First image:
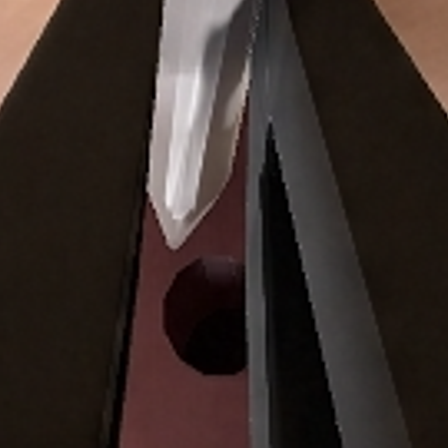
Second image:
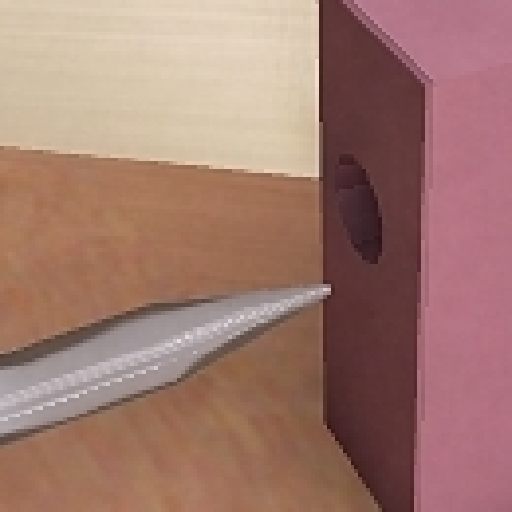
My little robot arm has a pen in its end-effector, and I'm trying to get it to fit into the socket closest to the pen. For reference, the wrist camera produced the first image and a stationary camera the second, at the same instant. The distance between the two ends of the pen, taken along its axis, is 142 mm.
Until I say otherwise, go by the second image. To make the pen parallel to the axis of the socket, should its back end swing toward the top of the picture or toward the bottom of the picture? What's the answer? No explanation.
up
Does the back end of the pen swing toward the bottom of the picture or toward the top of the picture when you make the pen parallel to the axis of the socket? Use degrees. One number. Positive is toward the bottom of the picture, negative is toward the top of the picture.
-3
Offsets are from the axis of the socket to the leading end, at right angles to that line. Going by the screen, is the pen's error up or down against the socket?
The error is down on the screen.
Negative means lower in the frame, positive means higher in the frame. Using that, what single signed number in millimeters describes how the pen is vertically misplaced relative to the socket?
-6.3 mm
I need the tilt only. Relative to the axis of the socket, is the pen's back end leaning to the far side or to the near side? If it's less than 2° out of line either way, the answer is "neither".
far side
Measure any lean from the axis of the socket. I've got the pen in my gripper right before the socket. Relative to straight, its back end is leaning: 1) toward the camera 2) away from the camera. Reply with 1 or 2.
2
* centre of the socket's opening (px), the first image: [217, 314]
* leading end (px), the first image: [174, 244]
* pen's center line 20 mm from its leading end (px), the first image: [188, 140]
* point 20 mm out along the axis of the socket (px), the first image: [203, 264]
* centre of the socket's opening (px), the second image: [358, 208]
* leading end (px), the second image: [329, 288]
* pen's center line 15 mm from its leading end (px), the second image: [174, 341]
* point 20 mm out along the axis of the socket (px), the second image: [155, 265]
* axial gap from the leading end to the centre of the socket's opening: 4.7 mm
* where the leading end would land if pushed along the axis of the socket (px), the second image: [375, 274]
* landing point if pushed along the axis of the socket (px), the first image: [178, 256]
